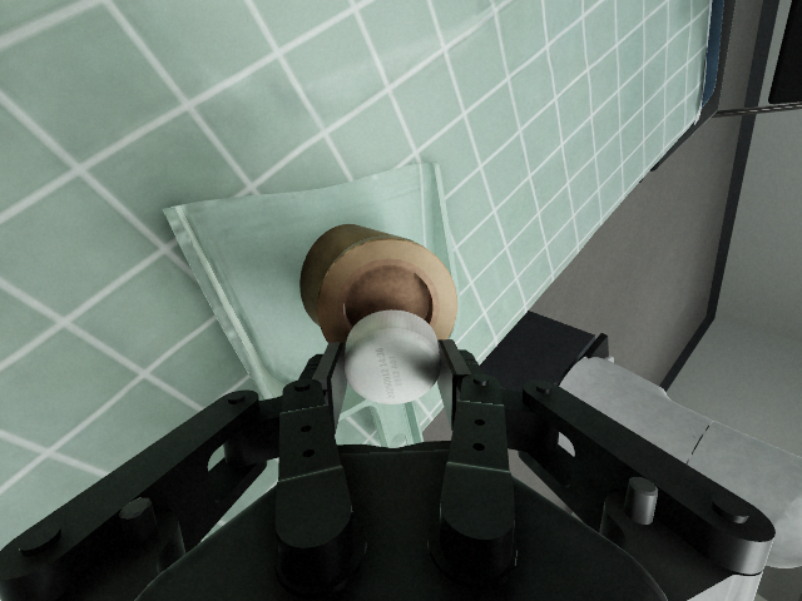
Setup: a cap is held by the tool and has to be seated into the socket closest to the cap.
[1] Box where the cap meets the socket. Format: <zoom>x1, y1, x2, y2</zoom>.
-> <zoom>260, 200, 520, 460</zoom>
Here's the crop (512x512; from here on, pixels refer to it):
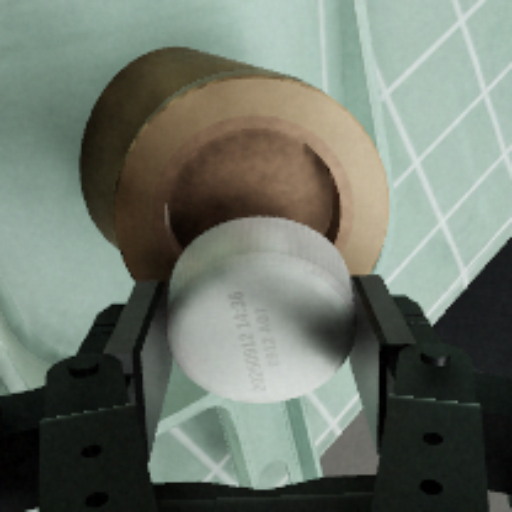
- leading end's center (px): (260,291)
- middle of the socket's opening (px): (254,216)
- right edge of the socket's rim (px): (339,196)
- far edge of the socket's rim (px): (272,295)
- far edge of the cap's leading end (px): (278,356)
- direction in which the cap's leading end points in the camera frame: [-0.04, -0.52, 0.86]
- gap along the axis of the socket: 12.1 mm
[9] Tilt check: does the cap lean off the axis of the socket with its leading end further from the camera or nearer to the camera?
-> nearer
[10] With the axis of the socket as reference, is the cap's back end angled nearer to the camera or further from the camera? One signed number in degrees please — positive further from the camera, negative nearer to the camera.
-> 14
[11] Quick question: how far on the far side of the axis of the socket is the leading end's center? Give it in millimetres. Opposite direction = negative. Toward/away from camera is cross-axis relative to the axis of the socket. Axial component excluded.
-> 14.1
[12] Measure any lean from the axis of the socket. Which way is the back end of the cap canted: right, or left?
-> It's canted left.
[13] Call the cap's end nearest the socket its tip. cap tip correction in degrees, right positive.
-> -7
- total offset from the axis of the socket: 14.4 mm
